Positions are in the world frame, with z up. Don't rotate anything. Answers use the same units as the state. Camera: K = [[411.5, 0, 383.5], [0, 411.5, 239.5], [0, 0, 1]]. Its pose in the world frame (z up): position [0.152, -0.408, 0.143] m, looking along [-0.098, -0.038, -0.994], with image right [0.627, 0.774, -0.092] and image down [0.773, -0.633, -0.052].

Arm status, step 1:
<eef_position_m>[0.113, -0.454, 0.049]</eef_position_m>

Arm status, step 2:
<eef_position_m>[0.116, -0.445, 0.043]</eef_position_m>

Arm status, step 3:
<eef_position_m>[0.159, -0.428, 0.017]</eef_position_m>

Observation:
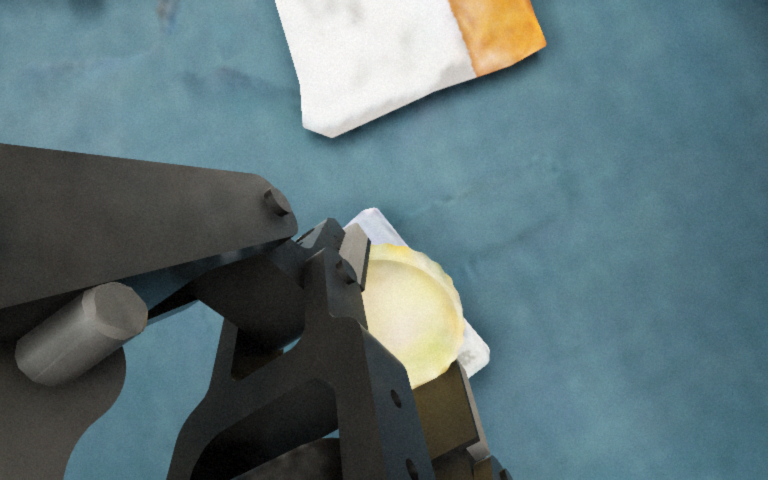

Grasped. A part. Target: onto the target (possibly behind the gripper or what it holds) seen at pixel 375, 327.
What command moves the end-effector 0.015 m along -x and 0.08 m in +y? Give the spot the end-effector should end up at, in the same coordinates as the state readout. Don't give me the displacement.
[0.144, -0.348, 0.017]
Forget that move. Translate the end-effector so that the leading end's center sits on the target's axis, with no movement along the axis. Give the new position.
[0.162, -0.437, 0.017]
